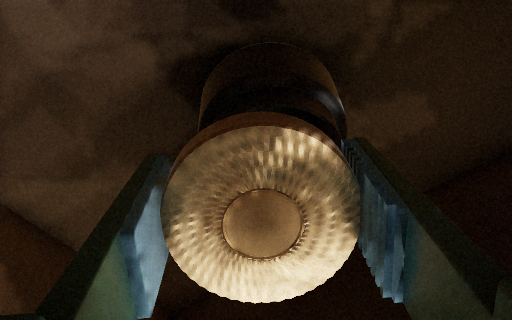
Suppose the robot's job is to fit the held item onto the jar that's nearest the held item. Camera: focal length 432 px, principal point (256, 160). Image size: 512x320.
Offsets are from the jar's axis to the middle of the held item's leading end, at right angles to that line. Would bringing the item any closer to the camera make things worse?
Yes
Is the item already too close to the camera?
Yes
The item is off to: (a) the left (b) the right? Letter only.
a
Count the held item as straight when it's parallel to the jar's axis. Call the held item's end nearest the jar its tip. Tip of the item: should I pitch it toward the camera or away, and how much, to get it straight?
Toward, 17°
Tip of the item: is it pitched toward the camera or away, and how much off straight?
Away, 17°
